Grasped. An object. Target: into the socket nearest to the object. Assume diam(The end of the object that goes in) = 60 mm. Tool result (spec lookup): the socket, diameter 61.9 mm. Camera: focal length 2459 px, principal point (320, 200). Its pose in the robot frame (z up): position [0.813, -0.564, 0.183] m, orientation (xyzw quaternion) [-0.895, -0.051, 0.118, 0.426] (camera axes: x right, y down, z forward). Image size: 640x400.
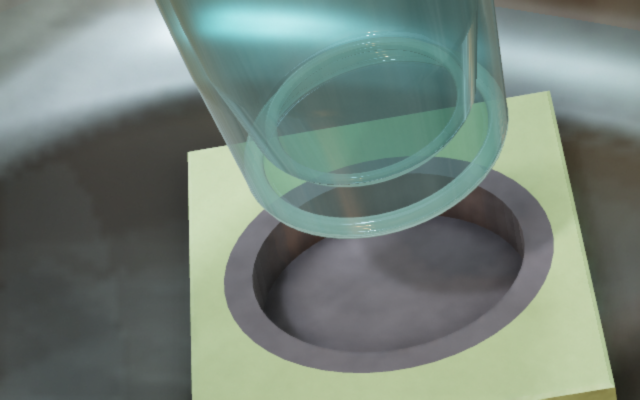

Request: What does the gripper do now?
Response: Swing the object's rear end 4.8° to the right and 5.5° away from the viewer, pivoting on its leading end. Move the object 0.0026 m to the left and 0.0035 m away from the viewer. Then push it straight in.

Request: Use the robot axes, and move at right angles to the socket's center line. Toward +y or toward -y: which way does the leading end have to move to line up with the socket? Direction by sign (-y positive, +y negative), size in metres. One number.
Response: -0.0025

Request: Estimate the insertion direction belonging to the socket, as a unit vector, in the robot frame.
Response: [0.00, 0.00, -1.00]

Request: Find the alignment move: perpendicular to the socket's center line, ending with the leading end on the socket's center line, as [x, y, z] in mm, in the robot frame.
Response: [-3.5, 2.5, 0.0]

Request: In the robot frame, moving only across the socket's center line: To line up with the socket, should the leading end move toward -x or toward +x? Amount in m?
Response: 0.0035 m -x
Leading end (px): (377, 145)
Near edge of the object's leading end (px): (396, 236)
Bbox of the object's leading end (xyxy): [248, 54, 508, 242]
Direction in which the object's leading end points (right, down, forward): [0.24, 0.70, 0.68]
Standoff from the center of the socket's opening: 0.0344 m
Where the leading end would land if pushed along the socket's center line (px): (401, 266)
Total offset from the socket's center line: 0.0044 m
